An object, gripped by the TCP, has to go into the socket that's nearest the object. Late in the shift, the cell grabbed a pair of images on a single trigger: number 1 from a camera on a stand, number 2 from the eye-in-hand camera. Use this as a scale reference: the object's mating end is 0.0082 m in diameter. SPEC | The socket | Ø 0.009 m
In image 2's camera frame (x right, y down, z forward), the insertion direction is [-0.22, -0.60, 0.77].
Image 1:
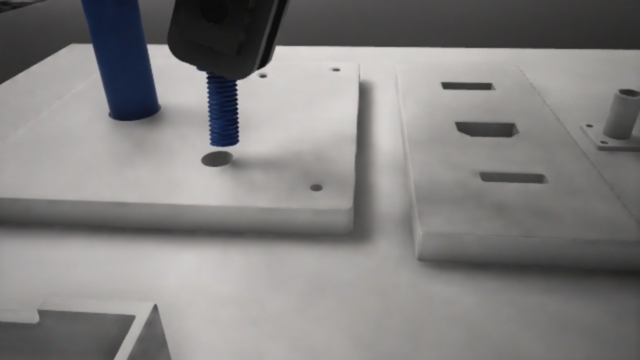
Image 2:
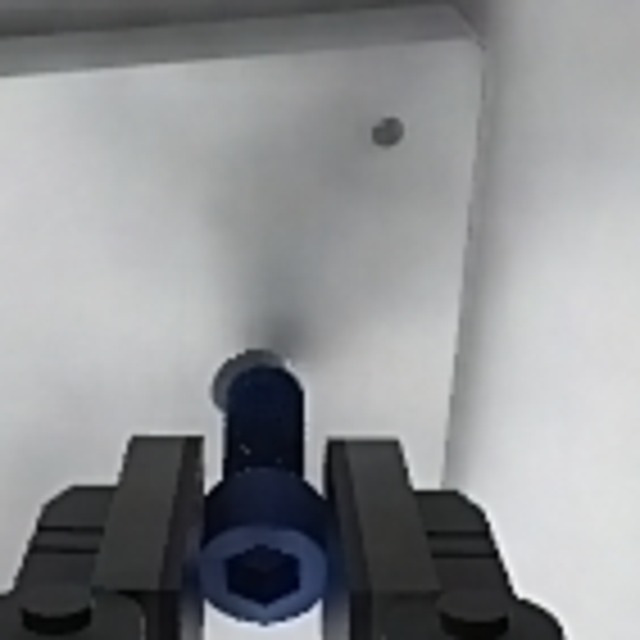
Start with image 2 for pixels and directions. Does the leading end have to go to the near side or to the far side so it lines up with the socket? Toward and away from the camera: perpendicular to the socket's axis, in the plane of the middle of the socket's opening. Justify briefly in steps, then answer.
Image 2: leading end at (264, 393), socket at (252, 385)
Image 1: leading end at (224, 143), socket at (217, 158)
Let g be the gap along the axis, d the offset away from image 2's camera, and s the offset to the right in image 2
s ≈ 0.9 mm
In image 2 it looks 1.2 mm out along the axis: 0.63 g + 0.78 d = 1.2
In image 1 it looks 4.0 mm out along the axis: 0.88 g + 0.02 d - 0.48 s = 4.0
Solving: g = 5.1 mm, d = -2.6 mm
Final answer: far side
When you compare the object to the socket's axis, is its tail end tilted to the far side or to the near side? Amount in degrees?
near side, 5°
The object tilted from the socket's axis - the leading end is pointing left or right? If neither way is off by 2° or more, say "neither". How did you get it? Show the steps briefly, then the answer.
Leading end at (264, 393)
20 mm back along its center line: (263, 517)
If it were straight, that would be at (309, 516)
The difference has a component of 43.4 px left
At about 10.36 px/mm, that's 43.4 / 10.36 = 4.2 mm
Its tail end leans asin(4.2 / 20) = 12° that way, so its leading end points right
Final answer: right
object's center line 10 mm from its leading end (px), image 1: (223, 107)
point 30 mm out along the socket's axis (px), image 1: (202, 55)
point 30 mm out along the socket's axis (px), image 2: (319, 571)
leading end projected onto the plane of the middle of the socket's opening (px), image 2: (254, 365)
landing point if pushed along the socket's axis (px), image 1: (226, 159)
